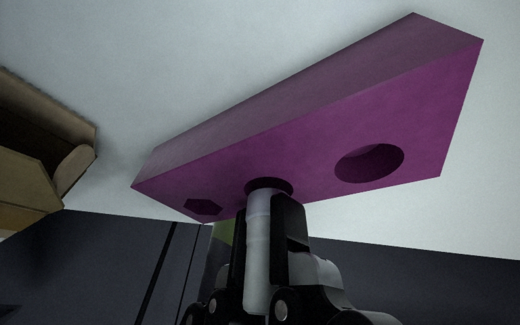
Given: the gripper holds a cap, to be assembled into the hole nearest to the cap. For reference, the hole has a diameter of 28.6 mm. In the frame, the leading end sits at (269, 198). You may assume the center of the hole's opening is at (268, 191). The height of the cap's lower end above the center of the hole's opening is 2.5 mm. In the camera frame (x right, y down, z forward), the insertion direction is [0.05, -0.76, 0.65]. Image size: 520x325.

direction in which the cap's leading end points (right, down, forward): [0.06, -0.76, 0.65]
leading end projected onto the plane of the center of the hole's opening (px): (269, 195)

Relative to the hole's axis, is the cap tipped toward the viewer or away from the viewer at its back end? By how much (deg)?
0°

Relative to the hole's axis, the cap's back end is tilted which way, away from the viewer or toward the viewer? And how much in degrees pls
0°

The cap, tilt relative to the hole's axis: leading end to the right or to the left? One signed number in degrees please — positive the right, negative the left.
1

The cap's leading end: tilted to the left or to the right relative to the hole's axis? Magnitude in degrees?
1° right

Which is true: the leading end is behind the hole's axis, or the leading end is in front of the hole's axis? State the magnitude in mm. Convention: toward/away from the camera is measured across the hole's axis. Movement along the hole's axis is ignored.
5 mm behind

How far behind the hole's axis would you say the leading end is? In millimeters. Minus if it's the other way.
5
